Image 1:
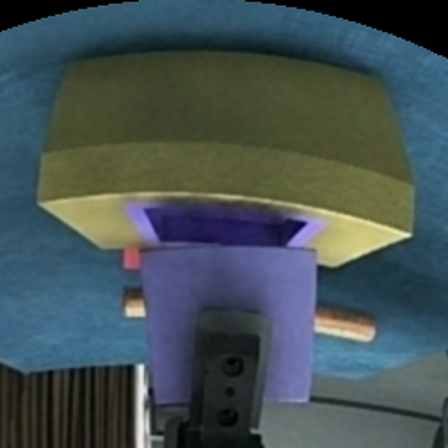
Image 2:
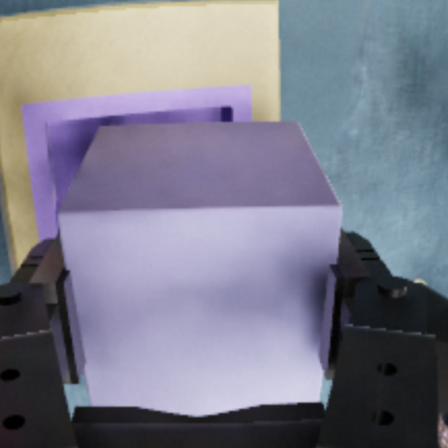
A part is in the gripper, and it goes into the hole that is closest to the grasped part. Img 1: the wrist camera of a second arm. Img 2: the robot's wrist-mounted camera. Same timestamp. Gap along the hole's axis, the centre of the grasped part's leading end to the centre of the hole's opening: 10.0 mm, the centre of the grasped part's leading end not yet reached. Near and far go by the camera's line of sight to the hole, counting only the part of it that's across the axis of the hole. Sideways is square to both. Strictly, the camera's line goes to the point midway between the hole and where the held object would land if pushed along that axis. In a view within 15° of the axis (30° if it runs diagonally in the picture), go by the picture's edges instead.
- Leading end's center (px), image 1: (224, 246)
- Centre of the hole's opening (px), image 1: (222, 230)
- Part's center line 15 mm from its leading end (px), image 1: (226, 287)
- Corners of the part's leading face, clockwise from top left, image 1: (137, 250), (285, 249), (317, 249), (157, 251)
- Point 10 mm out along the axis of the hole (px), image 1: (221, 254)
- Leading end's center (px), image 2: (201, 211)
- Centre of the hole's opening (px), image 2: (146, 203)
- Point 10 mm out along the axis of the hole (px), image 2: (150, 214)
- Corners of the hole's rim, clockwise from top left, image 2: (44, 122), (232, 105), (235, 273), (67, 295)
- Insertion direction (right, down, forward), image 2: [-0.20, -0.38, 0.90]
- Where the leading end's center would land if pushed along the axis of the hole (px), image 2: (193, 200)
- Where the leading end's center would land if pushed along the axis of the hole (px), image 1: (226, 220)
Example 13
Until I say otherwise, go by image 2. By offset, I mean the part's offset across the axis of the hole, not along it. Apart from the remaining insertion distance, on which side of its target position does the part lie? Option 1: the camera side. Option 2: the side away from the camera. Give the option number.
2
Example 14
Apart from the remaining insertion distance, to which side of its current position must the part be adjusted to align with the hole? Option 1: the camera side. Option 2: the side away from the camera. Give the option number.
1
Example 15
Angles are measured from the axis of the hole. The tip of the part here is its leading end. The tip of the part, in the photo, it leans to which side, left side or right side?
right
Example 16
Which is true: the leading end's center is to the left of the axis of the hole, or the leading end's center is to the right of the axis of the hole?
Right
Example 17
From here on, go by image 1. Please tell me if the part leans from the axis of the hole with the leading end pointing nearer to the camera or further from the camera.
Nearer
